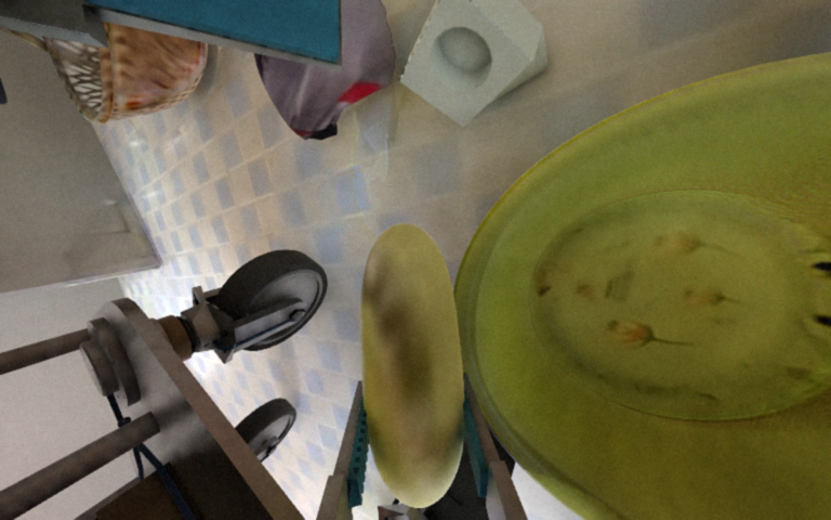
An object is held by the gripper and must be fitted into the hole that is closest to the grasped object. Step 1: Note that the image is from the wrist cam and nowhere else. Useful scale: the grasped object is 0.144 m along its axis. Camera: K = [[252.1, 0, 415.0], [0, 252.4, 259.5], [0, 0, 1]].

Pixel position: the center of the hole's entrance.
[460, 62]

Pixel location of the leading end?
[402, 224]

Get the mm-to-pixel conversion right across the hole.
1.4

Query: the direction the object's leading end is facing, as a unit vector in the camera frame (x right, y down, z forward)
[-0.08, -0.98, 0.20]

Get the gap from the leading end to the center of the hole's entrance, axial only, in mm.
133.2

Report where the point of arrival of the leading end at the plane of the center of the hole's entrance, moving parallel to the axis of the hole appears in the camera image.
[459, 63]

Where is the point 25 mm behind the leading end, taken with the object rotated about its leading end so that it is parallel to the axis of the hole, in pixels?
[389, 262]

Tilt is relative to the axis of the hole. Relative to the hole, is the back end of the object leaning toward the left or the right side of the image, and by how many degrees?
Toward the right side, 22 degrees

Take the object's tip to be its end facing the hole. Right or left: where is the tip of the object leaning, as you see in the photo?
left

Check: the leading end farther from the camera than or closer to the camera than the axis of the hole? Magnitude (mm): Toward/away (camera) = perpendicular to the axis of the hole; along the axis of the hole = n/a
0.7 mm farther
